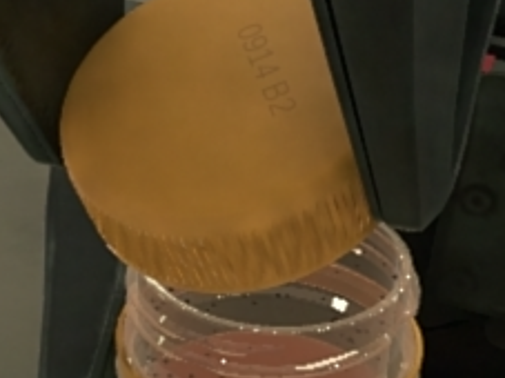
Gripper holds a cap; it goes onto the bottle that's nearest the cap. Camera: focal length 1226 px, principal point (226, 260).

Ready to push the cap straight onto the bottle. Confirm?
No. Swing the cap's back end 15° to the right and 24° further from the camera, pivoting on its lower end. Move the cap 3.7 mm to the right and 0.9 mm nearer to the camera. Then push it straight on.
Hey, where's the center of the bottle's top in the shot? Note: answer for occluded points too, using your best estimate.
(274, 253)
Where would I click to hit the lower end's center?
(249, 152)
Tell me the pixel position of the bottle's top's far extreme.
(276, 187)
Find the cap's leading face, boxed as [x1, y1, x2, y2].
[89, 29, 417, 294]
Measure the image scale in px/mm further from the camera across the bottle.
4.2
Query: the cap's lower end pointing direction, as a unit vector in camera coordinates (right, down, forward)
[0.26, 0.56, 0.79]
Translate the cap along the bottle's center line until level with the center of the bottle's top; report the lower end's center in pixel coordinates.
(244, 248)
